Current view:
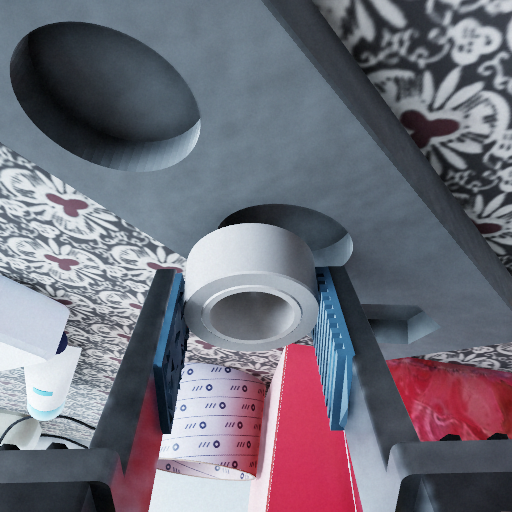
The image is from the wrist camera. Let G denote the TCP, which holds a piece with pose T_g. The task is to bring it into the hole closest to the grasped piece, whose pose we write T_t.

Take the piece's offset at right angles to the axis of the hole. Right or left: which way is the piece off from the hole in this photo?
It's off to the left.
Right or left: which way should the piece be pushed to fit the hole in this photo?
It should be pushed to the right.
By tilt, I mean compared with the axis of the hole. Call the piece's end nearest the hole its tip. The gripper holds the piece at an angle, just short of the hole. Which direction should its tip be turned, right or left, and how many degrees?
Right, 7 degrees
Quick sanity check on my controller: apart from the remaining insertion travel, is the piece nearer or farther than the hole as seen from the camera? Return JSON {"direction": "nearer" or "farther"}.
{"direction": "farther"}
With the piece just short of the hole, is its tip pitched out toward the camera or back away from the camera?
Back away from the camera
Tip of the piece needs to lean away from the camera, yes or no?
No
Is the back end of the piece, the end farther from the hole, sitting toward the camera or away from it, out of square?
Toward the camera
